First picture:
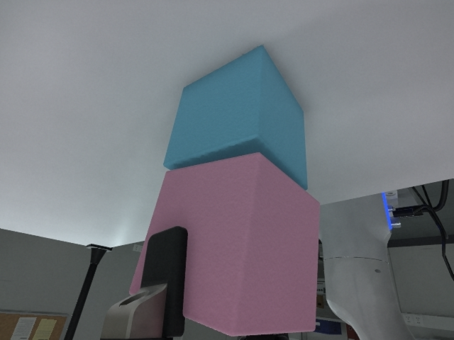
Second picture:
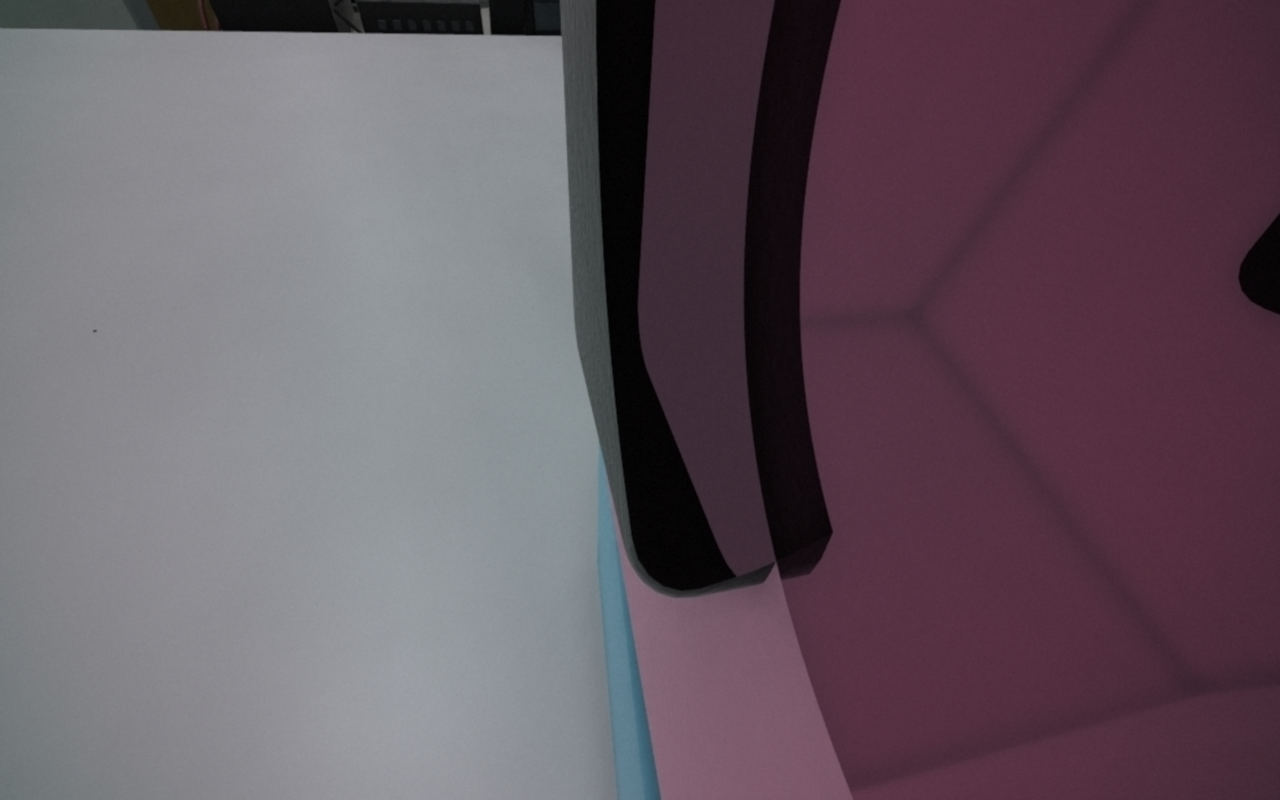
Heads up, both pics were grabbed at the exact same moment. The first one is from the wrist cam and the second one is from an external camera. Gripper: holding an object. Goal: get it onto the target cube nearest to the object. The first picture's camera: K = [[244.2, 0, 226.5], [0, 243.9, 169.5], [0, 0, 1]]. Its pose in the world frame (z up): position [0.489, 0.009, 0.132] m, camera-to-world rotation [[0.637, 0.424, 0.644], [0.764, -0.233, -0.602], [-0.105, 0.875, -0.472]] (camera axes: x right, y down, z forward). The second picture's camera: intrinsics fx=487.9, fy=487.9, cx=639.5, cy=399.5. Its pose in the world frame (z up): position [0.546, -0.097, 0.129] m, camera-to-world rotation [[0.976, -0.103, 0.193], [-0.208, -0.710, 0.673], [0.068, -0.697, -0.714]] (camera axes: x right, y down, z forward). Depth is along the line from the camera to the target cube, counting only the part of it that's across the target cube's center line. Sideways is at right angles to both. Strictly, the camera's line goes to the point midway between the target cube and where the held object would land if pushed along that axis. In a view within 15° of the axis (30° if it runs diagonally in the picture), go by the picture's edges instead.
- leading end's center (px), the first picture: (243, 186)
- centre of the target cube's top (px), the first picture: (237, 178)
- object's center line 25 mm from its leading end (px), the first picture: (235, 232)
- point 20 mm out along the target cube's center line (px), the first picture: (233, 212)
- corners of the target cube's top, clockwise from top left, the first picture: (160, 166), (257, 135), (309, 190), (225, 204)
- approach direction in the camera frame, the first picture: [0.10, -0.88, 0.47]
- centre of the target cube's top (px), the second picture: (838, 536)
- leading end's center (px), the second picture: (834, 482)
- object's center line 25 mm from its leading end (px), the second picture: (947, 355)
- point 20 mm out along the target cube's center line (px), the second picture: (905, 443)
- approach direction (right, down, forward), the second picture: [-0.07, 0.70, 0.71]
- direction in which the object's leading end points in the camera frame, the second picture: [-0.11, 0.61, 0.78]
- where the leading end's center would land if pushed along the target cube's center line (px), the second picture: (820, 505)
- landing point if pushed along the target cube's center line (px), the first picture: (244, 176)
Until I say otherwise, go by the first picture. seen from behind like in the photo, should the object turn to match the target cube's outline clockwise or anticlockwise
clockwise
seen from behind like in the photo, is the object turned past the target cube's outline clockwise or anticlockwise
anticlockwise
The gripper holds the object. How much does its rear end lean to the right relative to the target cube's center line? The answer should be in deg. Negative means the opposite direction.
-5
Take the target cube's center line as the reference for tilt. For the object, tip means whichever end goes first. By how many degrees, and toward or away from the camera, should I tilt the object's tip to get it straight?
5 degrees, away from the camera.
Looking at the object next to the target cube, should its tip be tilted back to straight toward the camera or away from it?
Its tip should be tilted back away from the camera.
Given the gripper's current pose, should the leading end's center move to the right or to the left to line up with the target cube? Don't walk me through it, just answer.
left
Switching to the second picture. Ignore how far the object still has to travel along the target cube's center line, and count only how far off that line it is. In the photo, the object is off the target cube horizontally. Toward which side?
The left side
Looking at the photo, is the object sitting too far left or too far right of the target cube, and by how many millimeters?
Too far left, 4.0 mm
